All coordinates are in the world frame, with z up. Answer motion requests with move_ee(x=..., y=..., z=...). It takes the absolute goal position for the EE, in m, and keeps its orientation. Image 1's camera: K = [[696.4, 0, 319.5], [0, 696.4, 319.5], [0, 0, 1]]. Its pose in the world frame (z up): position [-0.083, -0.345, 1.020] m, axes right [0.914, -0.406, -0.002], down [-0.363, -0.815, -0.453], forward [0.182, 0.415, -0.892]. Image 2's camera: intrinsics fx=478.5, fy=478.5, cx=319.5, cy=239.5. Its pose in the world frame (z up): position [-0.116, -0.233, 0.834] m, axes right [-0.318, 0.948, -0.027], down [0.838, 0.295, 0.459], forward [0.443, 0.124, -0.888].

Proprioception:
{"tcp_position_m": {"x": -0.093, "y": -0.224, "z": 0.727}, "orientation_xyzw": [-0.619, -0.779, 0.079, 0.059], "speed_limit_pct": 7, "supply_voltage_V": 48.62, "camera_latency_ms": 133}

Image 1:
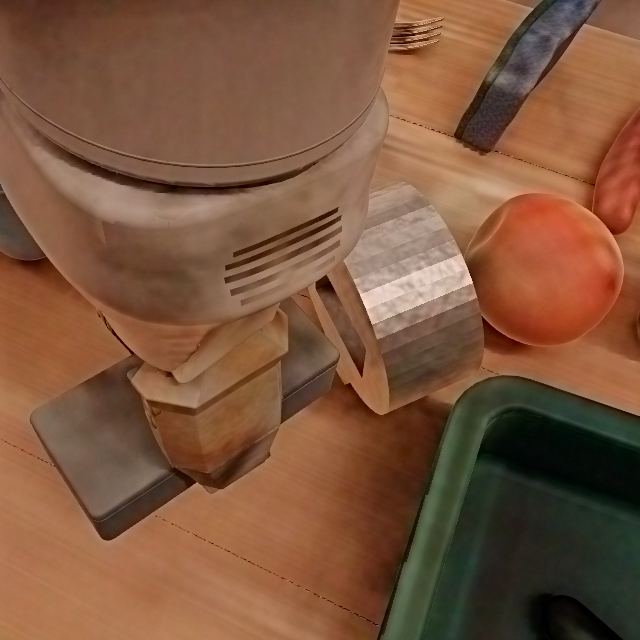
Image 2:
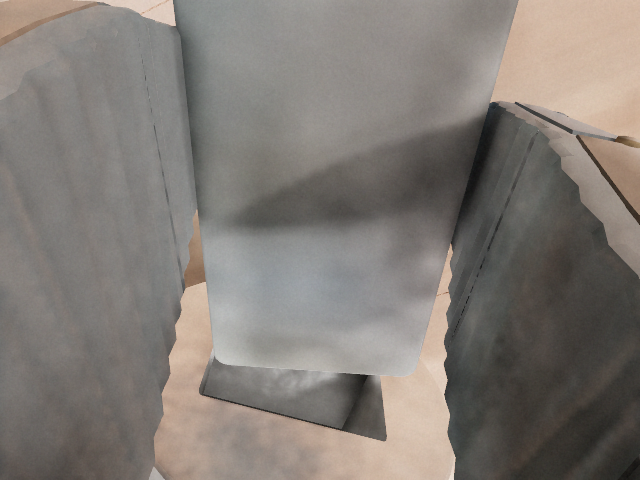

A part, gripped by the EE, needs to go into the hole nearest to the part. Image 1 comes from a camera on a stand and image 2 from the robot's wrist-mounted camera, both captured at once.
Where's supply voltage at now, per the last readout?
48.62 V
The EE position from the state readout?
{"x": -0.093, "y": -0.224, "z": 0.727}
